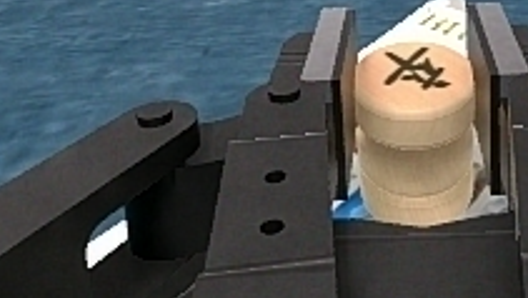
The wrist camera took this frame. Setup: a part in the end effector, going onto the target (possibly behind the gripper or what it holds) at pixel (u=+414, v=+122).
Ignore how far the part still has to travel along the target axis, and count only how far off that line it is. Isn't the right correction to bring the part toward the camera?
No
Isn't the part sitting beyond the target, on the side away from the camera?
No
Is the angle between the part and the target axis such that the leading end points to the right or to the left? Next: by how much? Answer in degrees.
0°
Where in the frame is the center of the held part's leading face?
[414, 111]
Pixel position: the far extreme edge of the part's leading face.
[413, 74]
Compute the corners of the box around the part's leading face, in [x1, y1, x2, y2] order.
[353, 74, 476, 153]
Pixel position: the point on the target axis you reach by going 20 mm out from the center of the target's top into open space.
[412, 44]
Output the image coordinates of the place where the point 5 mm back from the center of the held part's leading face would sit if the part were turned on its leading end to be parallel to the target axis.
[414, 91]
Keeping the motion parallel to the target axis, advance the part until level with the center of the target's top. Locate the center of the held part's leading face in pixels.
[415, 141]
